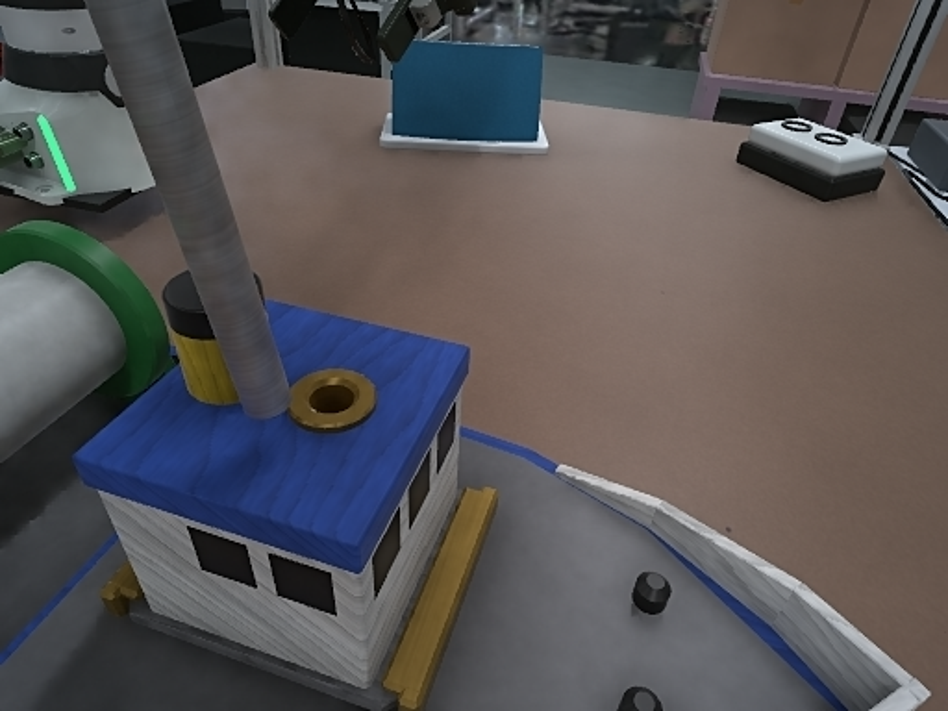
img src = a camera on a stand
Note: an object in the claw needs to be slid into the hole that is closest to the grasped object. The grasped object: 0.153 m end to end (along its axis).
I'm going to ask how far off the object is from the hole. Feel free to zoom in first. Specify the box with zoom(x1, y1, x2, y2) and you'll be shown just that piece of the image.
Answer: zoom(80, 220, 400, 540)
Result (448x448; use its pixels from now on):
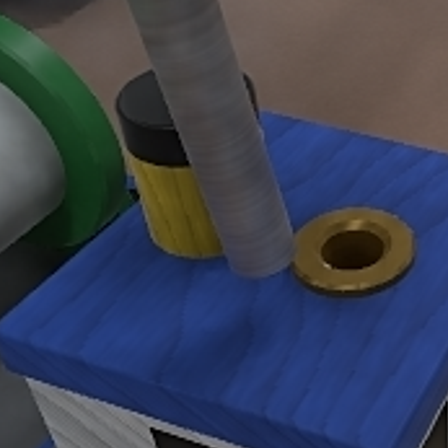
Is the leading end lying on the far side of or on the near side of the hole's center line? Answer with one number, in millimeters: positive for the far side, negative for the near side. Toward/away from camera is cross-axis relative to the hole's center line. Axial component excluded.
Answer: -9
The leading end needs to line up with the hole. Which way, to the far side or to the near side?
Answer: far side
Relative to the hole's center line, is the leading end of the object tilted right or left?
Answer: right
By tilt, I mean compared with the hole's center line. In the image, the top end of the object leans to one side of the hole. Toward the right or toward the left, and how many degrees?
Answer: Toward the left, 6.8°
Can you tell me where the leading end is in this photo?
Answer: (267, 266)
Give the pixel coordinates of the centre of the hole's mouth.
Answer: (352, 244)
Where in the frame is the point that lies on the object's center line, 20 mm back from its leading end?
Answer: (219, 129)
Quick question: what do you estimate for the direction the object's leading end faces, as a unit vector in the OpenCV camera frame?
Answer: [0.07, 0.79, 0.61]
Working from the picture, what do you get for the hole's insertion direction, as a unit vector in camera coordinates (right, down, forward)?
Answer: [-0.05, 0.80, 0.60]
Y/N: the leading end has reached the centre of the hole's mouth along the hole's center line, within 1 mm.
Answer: no
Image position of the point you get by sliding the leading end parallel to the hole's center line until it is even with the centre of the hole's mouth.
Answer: (274, 301)
